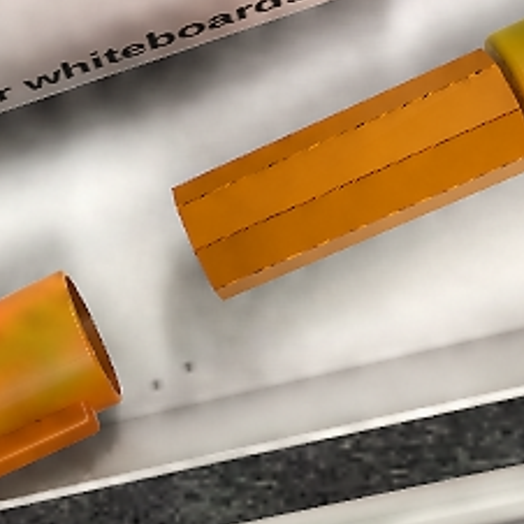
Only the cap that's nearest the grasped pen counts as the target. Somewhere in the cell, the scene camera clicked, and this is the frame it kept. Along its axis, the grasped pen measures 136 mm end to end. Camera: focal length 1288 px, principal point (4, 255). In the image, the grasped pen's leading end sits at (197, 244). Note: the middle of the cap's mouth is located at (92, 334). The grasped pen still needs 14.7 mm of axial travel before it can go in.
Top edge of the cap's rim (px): (65, 273)
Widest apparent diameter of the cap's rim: 132 px
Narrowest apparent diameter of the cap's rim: 12 px
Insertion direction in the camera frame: [-0.90, 0.42, 0.12]
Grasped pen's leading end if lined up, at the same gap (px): (214, 280)
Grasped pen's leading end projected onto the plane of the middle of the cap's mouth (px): (77, 298)

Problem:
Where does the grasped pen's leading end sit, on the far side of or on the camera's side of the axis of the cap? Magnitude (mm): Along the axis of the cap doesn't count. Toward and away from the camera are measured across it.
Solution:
Unclear from this view: probably between 7 mm to the camera's side and 5 mm to the far side. I'd look again from closer, or from another side.

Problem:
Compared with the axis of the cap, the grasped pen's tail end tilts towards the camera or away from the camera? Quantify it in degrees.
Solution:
6° towards

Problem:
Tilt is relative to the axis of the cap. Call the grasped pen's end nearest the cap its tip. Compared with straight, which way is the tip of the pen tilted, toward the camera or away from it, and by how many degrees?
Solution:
Away from the camera, 6°
